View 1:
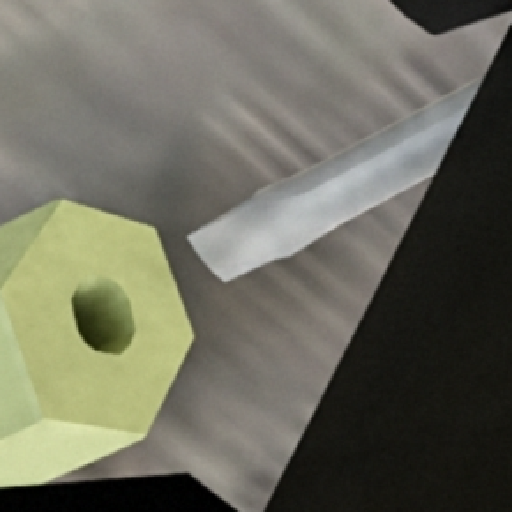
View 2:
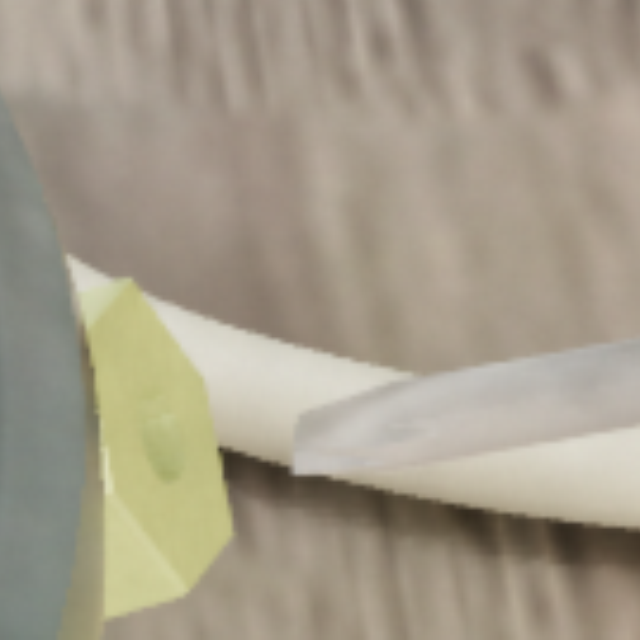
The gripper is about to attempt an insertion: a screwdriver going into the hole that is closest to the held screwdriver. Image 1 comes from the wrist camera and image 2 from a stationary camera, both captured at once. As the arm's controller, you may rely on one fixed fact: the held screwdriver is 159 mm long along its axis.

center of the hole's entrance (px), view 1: (104, 315)
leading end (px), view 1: (205, 259)
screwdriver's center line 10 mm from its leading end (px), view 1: (304, 207)
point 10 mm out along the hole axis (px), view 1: (199, 271)
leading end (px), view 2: (295, 444)
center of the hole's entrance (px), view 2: (160, 434)
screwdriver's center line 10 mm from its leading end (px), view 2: (440, 418)
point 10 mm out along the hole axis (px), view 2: (296, 394)
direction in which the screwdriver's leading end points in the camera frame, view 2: [-0.95, 0.20, 0.25]
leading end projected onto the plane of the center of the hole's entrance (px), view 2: (182, 477)
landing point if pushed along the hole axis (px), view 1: (128, 295)

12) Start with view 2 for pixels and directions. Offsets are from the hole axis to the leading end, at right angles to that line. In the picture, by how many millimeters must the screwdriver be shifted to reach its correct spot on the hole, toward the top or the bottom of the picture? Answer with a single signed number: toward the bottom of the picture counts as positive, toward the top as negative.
-3.2 mm

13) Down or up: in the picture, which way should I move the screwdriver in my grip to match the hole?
up

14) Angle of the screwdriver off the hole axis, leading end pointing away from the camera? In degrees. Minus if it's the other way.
-5

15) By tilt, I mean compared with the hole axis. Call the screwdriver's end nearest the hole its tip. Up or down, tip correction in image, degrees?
Down 6°

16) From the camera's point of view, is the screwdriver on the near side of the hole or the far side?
The far side.

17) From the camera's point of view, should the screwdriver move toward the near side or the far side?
Toward the near side.

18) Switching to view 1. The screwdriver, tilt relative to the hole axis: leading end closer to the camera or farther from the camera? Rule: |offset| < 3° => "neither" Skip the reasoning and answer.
closer
